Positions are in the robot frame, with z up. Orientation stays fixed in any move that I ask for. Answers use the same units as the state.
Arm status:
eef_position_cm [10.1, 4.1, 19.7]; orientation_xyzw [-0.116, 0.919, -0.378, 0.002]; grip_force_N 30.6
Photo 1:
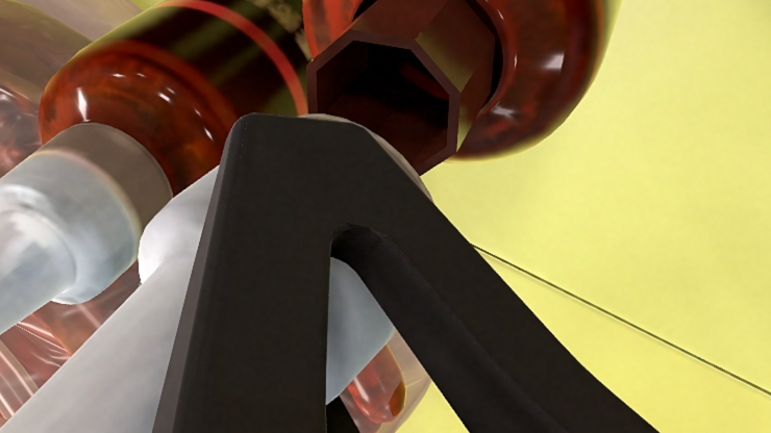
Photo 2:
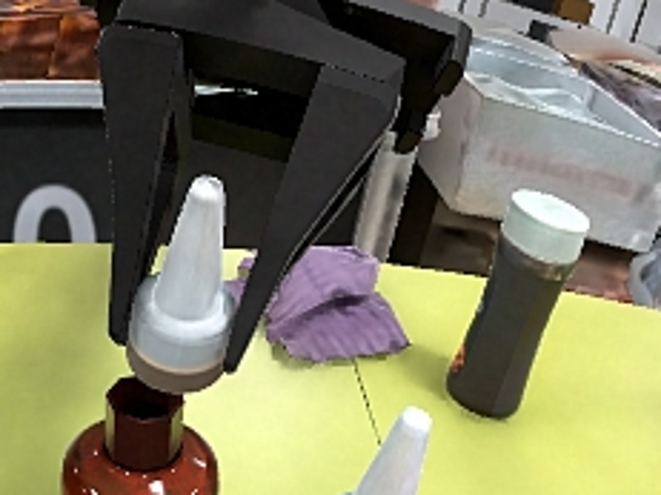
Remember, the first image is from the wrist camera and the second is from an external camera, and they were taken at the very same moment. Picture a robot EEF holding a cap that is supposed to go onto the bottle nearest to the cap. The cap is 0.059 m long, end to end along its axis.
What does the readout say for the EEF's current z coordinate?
19.7 cm
